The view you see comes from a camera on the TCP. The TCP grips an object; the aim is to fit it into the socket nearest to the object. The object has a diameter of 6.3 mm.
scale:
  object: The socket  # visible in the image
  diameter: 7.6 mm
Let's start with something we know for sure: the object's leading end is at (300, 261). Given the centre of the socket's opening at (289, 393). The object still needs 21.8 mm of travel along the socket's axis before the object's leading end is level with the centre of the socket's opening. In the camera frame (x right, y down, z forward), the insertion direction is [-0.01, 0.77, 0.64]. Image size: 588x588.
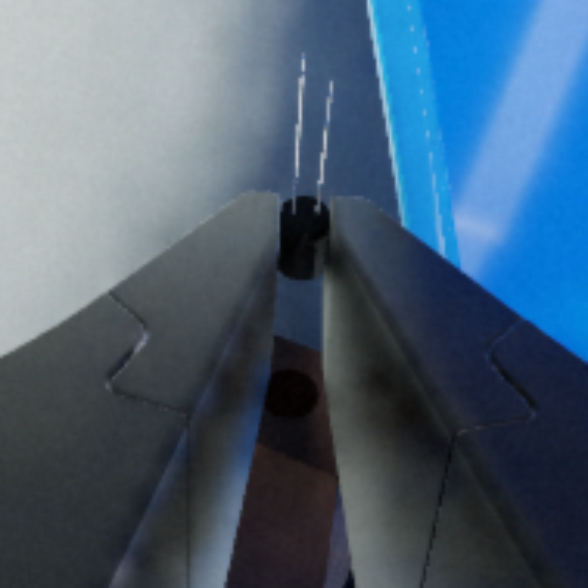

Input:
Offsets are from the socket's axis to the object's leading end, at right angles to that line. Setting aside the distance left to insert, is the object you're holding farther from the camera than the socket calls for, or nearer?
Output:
Farther
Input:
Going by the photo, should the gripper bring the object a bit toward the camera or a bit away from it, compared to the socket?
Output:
A bit toward the camera, 2 mm.
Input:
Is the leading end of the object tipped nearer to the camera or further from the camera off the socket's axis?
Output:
Further
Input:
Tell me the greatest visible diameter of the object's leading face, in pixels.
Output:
57 px
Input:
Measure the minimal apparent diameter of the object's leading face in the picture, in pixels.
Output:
44 px
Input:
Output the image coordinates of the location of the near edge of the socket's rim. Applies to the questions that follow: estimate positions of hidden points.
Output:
(287, 419)
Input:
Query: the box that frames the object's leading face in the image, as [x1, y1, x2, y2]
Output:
[272, 239, 329, 283]
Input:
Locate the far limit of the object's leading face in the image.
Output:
(302, 239)
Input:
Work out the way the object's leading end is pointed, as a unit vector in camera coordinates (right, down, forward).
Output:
[-0.01, 0.70, 0.72]
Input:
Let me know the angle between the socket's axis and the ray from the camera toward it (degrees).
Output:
38 degrees
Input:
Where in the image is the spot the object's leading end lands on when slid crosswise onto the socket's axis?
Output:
(297, 270)
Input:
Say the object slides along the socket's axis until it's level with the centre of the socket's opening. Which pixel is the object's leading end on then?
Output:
(292, 384)
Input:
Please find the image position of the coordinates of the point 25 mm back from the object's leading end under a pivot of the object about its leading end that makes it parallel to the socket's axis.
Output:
(313, 76)
